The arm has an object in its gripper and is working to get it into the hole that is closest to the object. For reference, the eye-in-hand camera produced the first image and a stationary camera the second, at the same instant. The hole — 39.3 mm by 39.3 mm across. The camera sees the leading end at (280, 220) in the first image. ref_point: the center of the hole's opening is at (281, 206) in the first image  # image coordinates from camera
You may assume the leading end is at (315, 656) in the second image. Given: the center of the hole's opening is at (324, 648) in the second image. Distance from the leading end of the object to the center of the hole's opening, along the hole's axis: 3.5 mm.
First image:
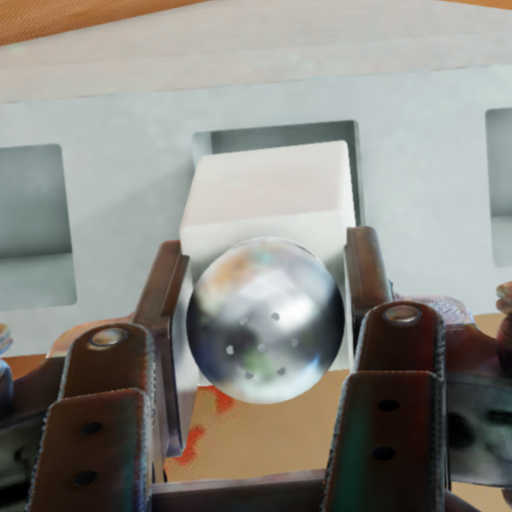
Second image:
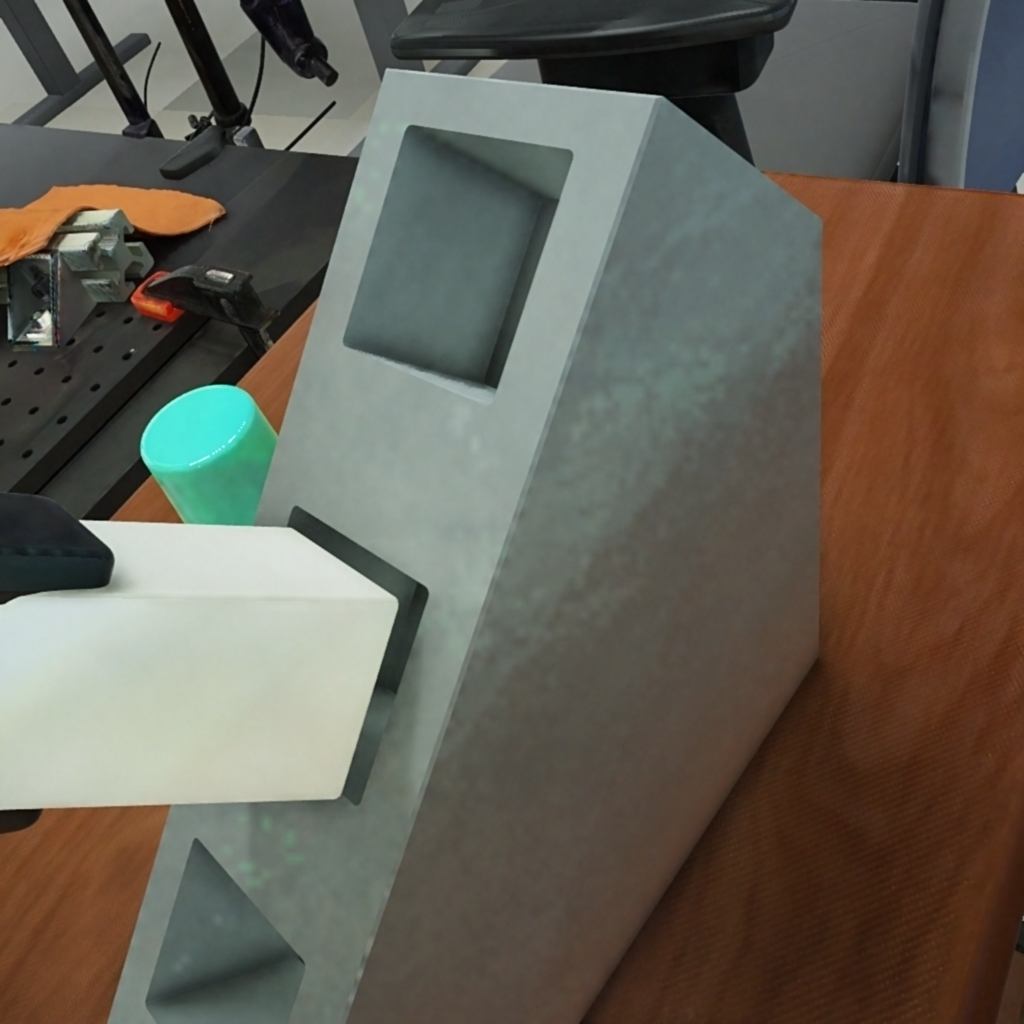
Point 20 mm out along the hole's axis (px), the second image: (223, 651)
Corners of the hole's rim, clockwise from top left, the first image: (191, 132), (358, 119), (369, 279), (205, 293)
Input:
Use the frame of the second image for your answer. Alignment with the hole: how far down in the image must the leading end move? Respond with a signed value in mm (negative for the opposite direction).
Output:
-1
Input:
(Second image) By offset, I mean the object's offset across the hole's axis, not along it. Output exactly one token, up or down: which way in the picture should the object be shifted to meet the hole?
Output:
up
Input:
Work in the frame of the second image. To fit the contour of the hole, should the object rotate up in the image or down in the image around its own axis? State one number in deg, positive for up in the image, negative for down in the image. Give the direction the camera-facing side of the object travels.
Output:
-2
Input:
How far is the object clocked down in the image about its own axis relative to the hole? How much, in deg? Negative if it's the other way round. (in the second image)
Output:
-2
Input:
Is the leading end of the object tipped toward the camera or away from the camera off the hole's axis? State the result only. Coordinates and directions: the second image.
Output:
Toward
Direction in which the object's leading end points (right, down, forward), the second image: [0.70, 0.11, 0.71]
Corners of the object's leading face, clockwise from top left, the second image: (291, 526), (402, 599), (341, 801), (242, 702)
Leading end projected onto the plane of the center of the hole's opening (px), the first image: (280, 216)
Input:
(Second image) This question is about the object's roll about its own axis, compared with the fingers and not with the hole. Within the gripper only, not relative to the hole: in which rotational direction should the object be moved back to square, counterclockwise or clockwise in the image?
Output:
Clockwise
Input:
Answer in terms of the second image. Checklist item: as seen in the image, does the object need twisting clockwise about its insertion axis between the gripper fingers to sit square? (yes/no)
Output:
Yes
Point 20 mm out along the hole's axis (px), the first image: (278, 234)
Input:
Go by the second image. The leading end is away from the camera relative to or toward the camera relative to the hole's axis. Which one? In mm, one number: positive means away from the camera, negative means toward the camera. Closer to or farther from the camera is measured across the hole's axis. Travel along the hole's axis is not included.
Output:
-2
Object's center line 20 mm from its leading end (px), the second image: (206, 655)
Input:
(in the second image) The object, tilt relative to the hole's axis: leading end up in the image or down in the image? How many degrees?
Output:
2° down
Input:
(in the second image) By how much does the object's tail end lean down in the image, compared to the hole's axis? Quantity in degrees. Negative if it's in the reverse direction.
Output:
-2
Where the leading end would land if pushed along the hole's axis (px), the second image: (331, 655)
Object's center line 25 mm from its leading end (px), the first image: (276, 249)
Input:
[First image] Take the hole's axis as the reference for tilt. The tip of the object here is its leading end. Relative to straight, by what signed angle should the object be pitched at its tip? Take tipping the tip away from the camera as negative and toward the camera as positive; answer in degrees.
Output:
+4°
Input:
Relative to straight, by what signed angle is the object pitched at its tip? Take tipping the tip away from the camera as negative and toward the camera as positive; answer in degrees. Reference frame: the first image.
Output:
-4°
